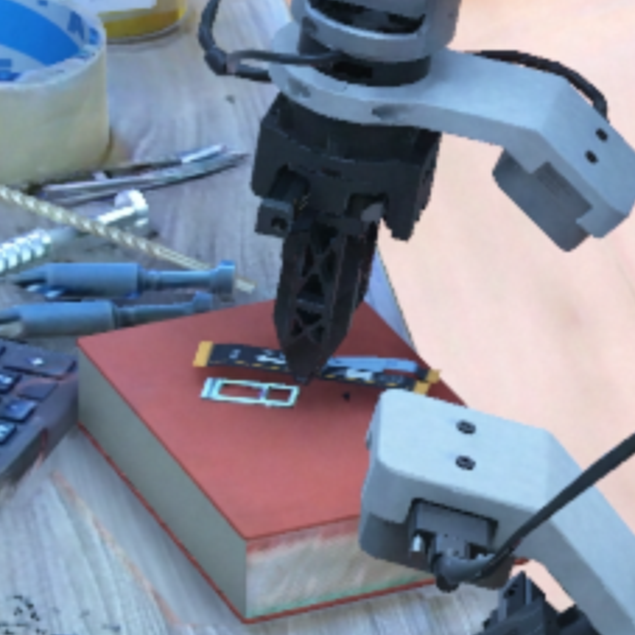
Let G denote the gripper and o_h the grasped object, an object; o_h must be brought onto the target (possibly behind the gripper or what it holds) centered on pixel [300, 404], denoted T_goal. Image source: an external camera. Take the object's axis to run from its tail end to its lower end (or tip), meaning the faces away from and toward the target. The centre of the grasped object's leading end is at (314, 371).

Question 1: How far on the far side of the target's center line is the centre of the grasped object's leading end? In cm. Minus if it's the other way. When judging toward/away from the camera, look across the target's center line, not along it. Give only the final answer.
0.88

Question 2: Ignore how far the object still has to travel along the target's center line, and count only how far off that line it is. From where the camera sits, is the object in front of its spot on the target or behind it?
behind

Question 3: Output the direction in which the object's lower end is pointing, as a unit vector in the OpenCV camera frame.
[-0.01, 0.86, 0.52]

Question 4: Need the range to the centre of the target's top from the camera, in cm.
197.2 cm

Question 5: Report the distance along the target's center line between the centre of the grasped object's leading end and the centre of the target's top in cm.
0.94 cm

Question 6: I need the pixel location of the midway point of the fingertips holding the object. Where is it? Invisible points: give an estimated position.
(309, 368)
